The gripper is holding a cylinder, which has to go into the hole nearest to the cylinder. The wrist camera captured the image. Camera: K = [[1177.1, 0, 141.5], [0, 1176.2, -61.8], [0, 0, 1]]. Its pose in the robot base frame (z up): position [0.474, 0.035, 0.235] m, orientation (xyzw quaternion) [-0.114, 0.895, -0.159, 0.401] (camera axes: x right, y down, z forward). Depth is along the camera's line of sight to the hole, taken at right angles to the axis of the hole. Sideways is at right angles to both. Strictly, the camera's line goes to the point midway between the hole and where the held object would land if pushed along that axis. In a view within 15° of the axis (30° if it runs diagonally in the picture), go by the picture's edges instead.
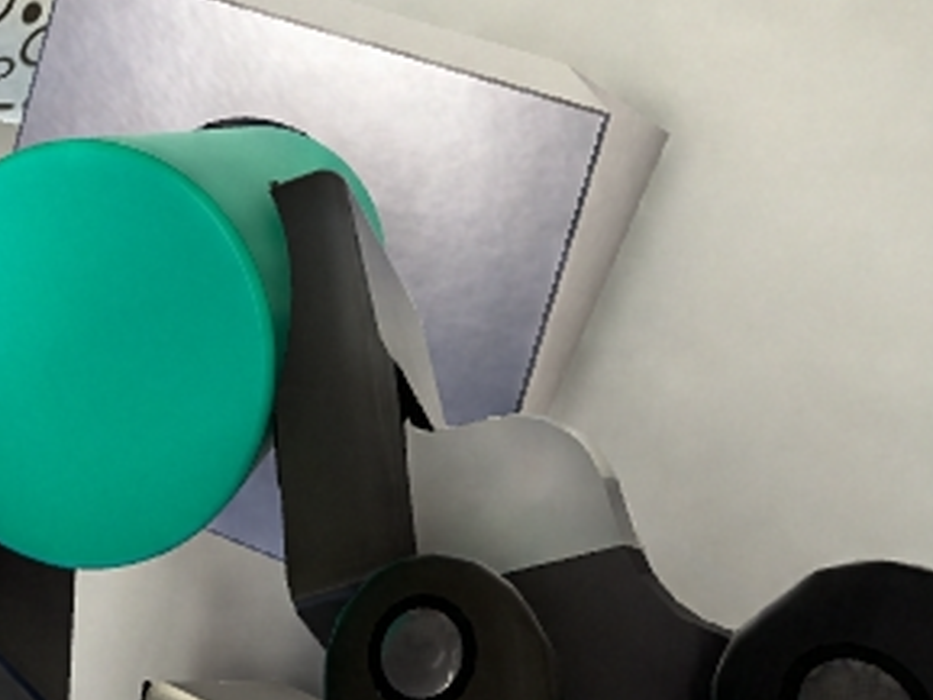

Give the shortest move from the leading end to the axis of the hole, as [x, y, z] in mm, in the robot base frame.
[3.7, 4.1, 1.3]
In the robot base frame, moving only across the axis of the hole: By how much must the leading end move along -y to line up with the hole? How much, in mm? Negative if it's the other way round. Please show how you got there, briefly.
Move right ≈ -2.6 mm, along [-0.74, 0.24, -0.63]
Move farther from the camera ≈ 5.0 mm, along [0.36, 0.93, -0.07]
y: -2.6 × 0.24 + 5.0 × 0.93 = 4.0 mm
Answer: -4.0
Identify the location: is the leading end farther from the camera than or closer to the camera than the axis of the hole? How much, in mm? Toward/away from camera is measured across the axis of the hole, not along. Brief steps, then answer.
Leading end at (262, 252), hole at (248, 235)
Gap along the axis ≈ 18.9 mm
Pushed straight in, it lands at (283, 215)
Its miss has a component of 35.5 px closer to the camera
Scale that way ≈ 7.08 px/mm
Offset = 35.5 / 7.08 = 5.0 mm
Answer: 5.0 mm closer
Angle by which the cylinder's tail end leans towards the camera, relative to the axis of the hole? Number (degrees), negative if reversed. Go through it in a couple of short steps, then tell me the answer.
Leading end at (262, 252)
50 mm back along its center line: (116, 319)
If it were straight, that would be at (167, 416)
The difference has a component of 45.6 px closer to the camera
At about 11.77 px/mm, that's 45.6 / 11.77 = 3.9 mm
Its tail end leans asin(3.9 / 50) = 4° that way, so its leading end points farther from the camera
Answer: 4
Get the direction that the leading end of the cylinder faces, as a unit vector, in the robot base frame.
[0.48, -0.16, -0.86]
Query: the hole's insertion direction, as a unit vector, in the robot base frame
[0.57, -0.28, -0.78]
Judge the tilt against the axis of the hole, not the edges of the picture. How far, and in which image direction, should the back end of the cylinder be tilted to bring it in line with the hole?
9° to the right
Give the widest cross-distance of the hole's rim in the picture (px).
242
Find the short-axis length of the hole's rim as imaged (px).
227
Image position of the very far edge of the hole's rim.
(188, 331)
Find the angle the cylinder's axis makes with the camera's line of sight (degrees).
15
